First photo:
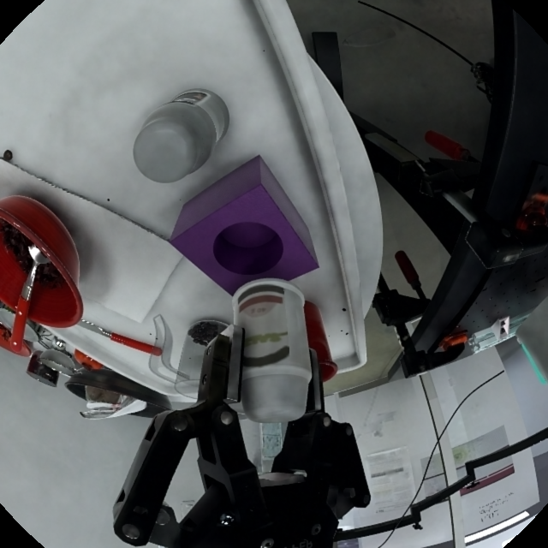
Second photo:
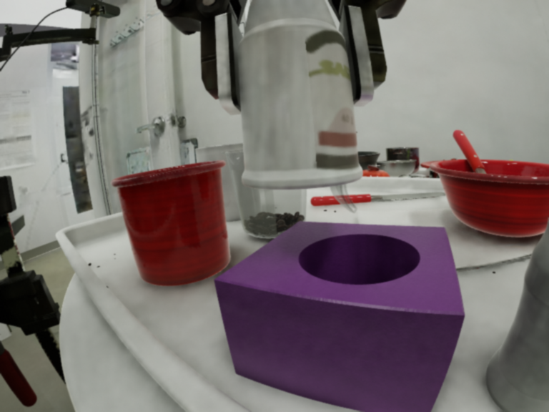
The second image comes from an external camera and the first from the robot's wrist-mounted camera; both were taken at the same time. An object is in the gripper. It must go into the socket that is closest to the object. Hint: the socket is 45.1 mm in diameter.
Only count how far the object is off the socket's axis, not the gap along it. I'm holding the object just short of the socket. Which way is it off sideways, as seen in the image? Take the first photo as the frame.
Right.
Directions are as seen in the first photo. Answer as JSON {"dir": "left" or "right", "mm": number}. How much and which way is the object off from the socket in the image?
{"dir": "right", "mm": 12}
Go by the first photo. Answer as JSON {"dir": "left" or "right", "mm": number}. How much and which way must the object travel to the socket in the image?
{"dir": "left", "mm": 12}
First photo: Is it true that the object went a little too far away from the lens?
Yes
